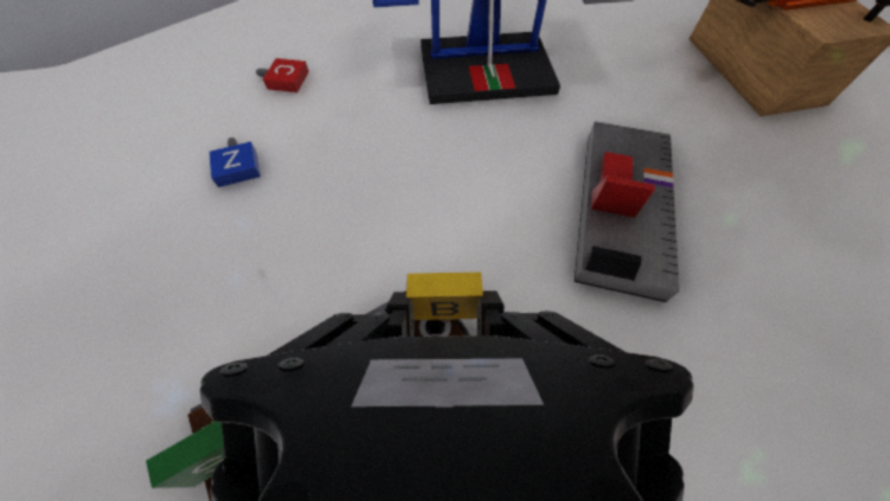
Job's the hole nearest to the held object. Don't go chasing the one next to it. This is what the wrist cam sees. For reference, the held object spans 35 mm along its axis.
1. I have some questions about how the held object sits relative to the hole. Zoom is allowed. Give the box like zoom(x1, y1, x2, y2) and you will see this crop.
zoom(370, 230, 510, 370)
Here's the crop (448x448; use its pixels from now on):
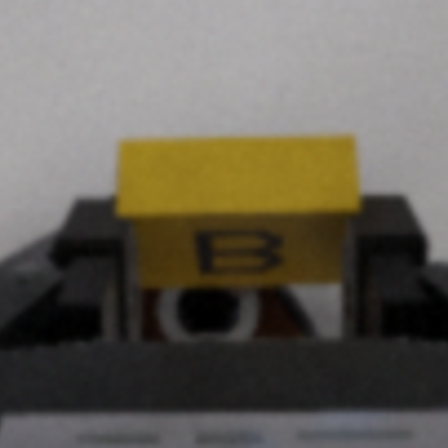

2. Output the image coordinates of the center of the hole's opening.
(208, 308)

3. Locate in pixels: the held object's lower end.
(241, 281)

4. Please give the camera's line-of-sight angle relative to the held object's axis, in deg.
19

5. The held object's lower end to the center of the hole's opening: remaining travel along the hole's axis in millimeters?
9.3 mm

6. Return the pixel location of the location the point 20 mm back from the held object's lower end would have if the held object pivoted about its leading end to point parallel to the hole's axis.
(242, 219)

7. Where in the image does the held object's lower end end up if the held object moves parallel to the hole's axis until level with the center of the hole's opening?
(240, 306)

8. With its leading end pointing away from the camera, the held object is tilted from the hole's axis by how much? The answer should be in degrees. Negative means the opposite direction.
2
